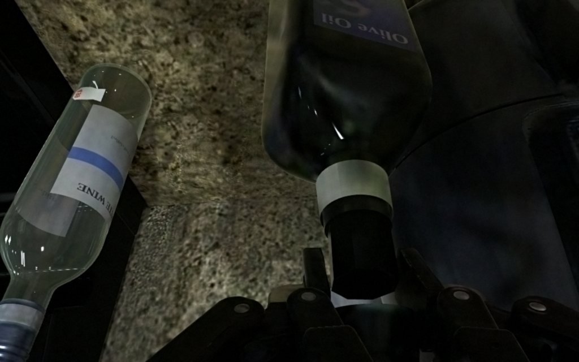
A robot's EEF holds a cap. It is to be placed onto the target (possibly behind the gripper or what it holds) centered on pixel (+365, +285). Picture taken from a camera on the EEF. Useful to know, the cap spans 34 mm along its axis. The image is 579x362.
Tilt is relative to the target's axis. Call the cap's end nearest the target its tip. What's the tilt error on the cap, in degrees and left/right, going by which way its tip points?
1.9° right

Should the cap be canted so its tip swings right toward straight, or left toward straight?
Left

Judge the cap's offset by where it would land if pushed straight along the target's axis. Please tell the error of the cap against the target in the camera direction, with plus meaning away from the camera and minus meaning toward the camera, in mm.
-4.6 mm

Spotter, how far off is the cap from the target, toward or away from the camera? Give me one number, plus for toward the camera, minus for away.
+4.6 mm

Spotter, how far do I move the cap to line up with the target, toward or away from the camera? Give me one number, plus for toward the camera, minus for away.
-4.6 mm

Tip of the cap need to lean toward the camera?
No

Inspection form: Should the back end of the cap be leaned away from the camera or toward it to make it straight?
The back end should be leaned 10.9° toward the camera.
